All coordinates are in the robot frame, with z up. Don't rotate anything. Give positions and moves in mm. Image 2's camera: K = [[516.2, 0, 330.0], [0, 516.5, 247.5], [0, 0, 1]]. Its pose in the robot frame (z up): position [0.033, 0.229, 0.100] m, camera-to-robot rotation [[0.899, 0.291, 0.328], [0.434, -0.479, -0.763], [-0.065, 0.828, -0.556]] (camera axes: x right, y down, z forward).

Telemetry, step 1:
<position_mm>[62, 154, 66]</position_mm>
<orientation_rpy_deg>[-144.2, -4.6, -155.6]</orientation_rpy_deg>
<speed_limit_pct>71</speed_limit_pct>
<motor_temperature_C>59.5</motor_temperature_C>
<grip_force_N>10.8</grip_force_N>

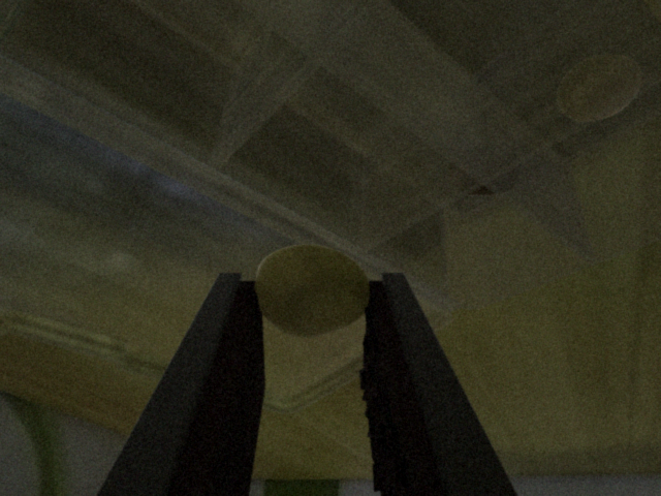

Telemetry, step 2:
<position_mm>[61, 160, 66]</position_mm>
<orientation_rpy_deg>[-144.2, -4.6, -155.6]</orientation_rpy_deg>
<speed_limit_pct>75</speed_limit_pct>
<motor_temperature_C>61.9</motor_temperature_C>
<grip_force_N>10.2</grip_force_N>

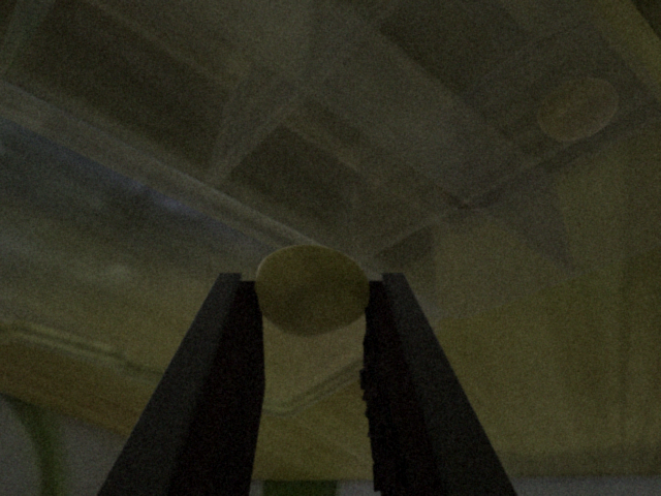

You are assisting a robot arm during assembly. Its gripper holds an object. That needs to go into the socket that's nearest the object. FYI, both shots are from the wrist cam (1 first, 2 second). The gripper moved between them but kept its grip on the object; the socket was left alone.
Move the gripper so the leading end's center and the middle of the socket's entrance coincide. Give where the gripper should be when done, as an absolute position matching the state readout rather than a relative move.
[65, 158, 47]
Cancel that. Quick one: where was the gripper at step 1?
[62, 154, 66]
